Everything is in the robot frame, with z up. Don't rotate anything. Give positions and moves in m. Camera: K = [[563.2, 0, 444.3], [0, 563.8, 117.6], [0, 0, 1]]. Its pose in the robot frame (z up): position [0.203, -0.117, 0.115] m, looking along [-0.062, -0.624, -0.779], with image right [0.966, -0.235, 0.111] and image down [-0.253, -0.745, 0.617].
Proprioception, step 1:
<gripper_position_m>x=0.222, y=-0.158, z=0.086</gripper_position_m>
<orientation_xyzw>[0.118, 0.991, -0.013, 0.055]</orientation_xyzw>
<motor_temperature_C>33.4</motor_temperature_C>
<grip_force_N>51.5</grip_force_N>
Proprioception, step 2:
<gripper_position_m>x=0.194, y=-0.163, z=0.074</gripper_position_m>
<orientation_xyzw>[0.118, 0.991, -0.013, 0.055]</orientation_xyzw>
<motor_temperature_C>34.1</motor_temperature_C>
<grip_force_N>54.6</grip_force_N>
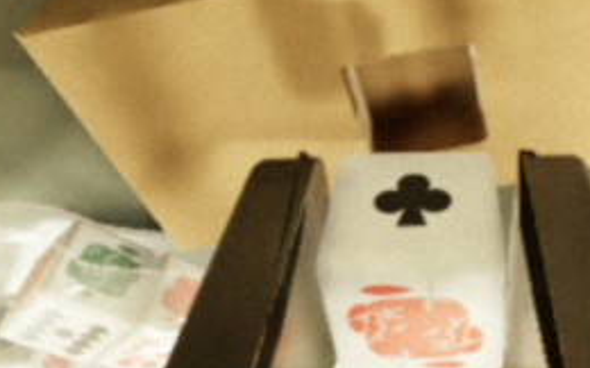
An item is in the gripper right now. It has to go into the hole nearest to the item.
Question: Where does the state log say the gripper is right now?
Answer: x=0.194, y=-0.163, z=0.074
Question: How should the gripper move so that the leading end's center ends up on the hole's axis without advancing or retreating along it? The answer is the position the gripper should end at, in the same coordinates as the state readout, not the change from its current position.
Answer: x=0.195, y=-0.163, z=0.074
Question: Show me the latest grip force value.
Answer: 54.6 N
